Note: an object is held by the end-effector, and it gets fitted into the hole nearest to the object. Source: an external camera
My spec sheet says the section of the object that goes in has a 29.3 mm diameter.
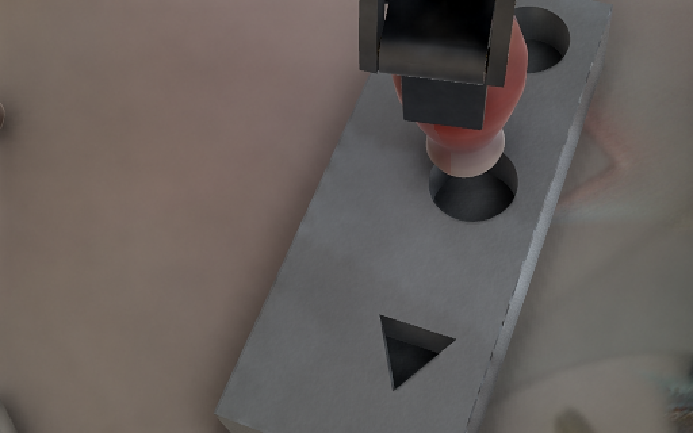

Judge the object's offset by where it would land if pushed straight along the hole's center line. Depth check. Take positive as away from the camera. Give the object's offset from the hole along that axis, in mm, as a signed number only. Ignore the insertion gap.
+8.9
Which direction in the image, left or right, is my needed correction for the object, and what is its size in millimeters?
Right, 2.0 mm
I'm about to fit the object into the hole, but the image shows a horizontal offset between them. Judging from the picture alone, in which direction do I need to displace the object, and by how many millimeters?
Right, 2.0 mm.
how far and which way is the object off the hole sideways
2.0 mm left
